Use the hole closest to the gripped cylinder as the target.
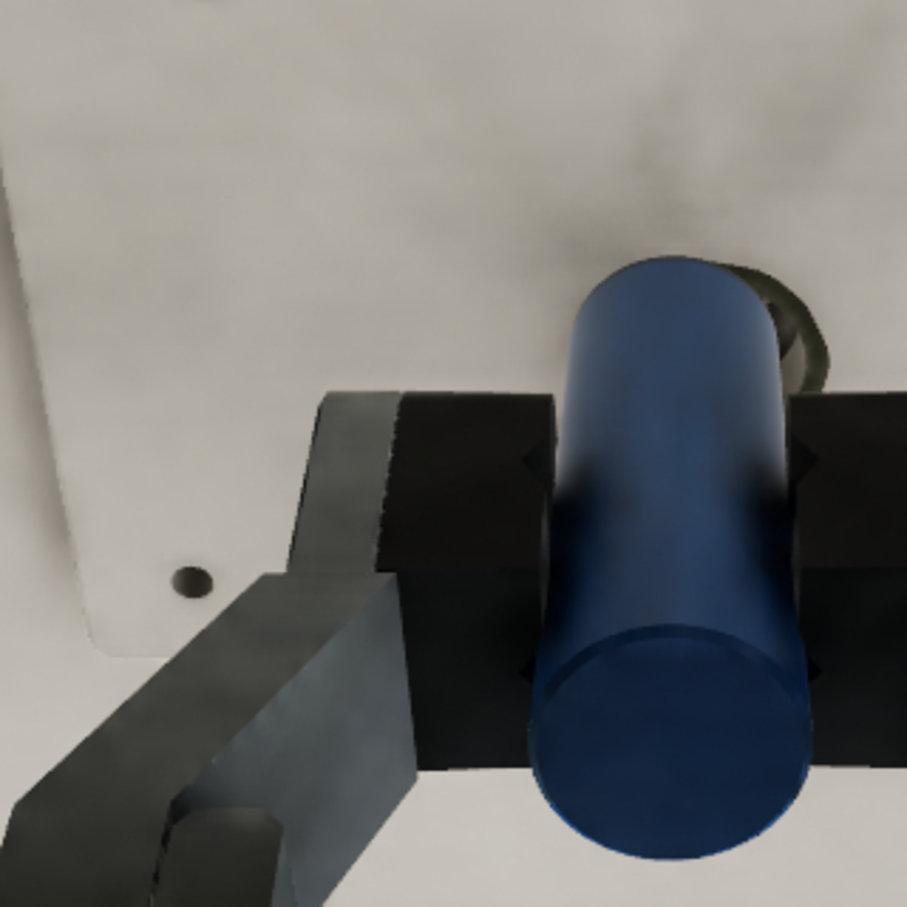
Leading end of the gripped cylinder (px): (673, 347)
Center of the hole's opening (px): (699, 367)
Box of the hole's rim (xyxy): [595, 281, 804, 451]
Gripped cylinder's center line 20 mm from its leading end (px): (673, 482)
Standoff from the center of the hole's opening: 11.0 mm
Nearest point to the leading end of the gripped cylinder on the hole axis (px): (701, 453)
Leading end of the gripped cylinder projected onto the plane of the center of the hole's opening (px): (673, 265)

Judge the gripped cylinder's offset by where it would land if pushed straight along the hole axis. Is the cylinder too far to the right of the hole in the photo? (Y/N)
N

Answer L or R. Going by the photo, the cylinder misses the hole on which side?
L

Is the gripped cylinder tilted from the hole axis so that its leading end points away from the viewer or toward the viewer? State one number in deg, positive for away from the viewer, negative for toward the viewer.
9.9

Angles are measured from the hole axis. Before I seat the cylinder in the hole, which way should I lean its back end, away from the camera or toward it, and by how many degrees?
Away from the camera, by 9.9 degrees.

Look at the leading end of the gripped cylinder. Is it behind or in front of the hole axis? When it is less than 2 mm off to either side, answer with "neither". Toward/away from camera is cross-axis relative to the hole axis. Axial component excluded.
In front

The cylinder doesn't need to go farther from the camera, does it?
Yes, it does.
